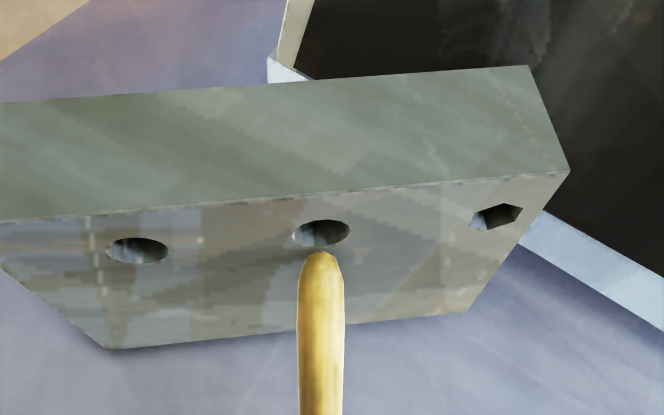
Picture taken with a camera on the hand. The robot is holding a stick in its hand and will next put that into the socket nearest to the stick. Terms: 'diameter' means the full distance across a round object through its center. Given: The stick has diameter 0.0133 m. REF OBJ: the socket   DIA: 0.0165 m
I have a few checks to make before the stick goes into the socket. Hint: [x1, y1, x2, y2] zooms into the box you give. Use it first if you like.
[180, 180, 410, 410]
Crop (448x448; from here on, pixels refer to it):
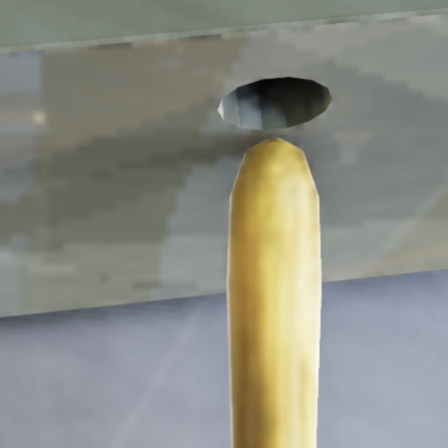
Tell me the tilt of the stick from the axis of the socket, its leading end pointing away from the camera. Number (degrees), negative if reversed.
1.0
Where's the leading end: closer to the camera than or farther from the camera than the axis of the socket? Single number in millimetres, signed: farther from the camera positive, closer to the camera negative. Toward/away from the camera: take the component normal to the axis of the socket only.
10.1
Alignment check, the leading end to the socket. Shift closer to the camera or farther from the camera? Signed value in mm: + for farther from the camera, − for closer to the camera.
-10.1
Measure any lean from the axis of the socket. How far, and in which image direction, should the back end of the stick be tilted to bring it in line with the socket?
6.3° to the right
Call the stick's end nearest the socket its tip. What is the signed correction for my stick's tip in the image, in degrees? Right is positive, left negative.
-6.3°
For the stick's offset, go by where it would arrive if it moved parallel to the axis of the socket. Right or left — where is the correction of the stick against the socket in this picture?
Right
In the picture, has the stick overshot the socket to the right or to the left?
It has overshot to the left.
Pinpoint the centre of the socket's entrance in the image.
(275, 104)
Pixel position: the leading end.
(274, 142)
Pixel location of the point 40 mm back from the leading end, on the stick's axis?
(273, 416)
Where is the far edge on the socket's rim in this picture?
(278, 129)
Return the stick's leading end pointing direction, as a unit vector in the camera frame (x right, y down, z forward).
[-0.01, -0.86, 0.50]
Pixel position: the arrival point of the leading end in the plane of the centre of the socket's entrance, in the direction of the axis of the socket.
(273, 135)
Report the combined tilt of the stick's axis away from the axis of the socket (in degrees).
6.3°
